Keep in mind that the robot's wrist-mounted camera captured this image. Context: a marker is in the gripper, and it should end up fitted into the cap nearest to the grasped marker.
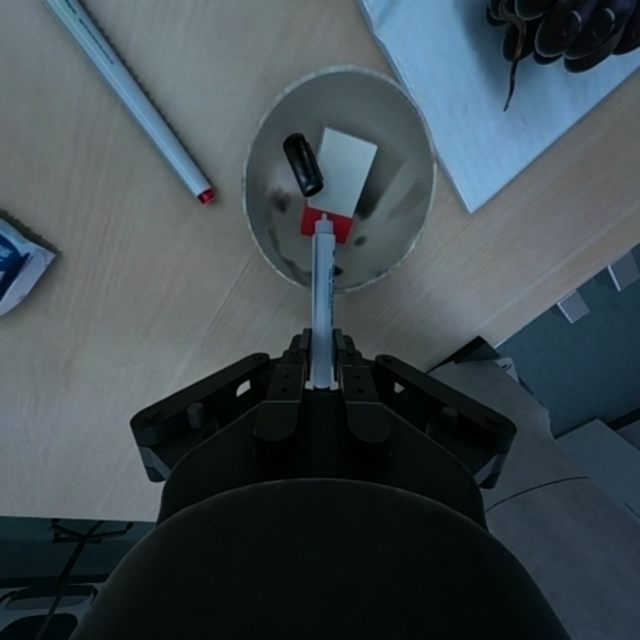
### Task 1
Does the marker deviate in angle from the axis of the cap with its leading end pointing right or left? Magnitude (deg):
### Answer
right, 25 degrees
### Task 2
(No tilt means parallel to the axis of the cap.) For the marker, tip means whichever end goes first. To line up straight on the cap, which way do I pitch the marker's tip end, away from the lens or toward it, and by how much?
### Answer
Toward the lens, 3°
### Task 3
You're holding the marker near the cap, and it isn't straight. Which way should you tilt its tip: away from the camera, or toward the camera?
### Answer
toward
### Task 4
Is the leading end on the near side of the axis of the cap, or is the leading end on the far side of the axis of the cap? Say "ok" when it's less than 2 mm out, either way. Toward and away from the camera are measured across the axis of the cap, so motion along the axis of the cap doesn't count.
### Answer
near side
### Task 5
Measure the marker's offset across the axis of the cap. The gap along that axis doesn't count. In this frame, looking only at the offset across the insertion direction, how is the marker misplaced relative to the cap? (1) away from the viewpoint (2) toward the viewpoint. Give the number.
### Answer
2
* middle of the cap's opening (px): [313, 191]
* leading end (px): [324, 213]
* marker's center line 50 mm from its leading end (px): [323, 291]
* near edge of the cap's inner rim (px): [312, 188]
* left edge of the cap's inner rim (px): [305, 196]
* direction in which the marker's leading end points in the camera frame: [0.01, -0.98, -0.22]
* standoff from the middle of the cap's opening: 16 mm
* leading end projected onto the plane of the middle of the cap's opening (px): [313, 188]
